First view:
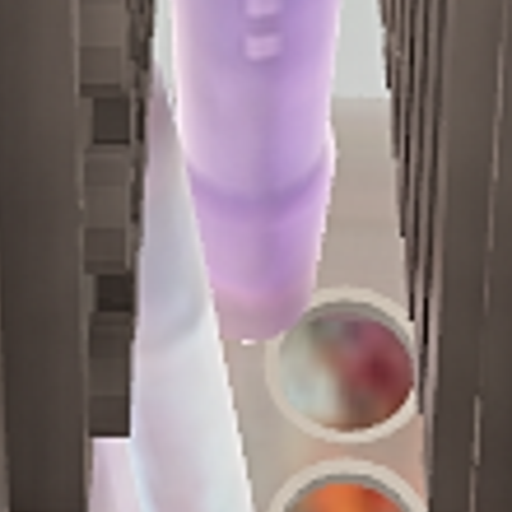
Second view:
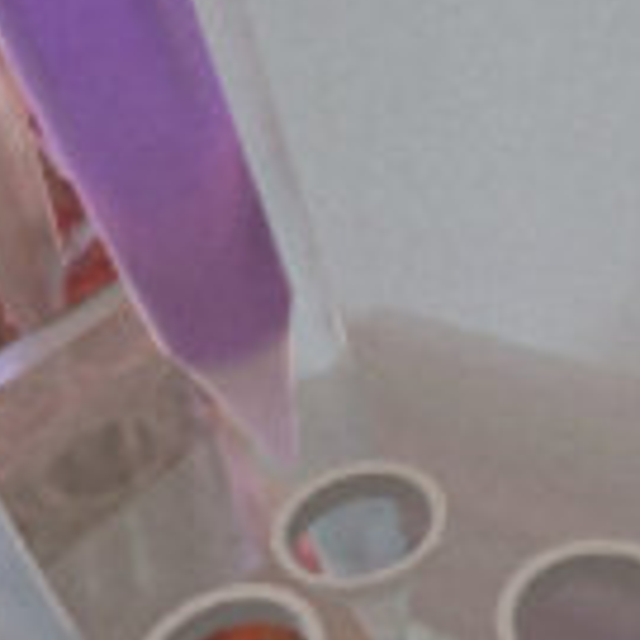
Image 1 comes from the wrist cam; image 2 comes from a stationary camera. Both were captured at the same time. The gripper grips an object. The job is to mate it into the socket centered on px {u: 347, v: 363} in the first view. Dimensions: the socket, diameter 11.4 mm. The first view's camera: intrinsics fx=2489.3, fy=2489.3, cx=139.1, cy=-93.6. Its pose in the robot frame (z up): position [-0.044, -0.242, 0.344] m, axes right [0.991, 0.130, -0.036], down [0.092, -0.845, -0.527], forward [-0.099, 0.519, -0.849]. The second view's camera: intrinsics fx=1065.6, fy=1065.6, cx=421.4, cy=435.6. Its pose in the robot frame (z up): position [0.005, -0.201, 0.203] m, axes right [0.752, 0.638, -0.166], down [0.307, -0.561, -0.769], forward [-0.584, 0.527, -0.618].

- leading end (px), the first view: (247, 335)
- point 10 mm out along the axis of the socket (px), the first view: (351, 317)
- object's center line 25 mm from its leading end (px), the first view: (249, 239)
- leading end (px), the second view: (290, 467)
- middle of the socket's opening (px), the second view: (358, 520)
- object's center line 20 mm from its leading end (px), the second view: (203, 267)
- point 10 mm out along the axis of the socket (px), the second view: (329, 418)
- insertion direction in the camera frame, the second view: [0.17, 0.77, 0.62]
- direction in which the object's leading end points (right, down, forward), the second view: [0.22, 0.70, 0.68]
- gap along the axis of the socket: 0.09 cm
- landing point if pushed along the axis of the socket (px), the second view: (293, 475)
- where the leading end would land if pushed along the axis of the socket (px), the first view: (247, 339)
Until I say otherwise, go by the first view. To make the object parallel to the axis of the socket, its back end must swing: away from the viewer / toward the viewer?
away
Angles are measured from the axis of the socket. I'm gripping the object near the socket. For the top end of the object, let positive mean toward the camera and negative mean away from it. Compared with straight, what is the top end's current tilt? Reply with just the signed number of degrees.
5.7
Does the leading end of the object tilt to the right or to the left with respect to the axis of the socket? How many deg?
left, 0.7 degrees
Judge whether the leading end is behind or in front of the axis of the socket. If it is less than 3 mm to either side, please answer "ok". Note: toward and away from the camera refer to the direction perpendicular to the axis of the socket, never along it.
ok
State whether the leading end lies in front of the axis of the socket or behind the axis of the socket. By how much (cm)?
behind, 0.16 cm
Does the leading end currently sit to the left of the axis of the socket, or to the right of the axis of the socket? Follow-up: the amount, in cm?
left, 0.84 cm
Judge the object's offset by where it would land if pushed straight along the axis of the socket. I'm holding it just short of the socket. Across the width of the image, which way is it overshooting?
To the left.
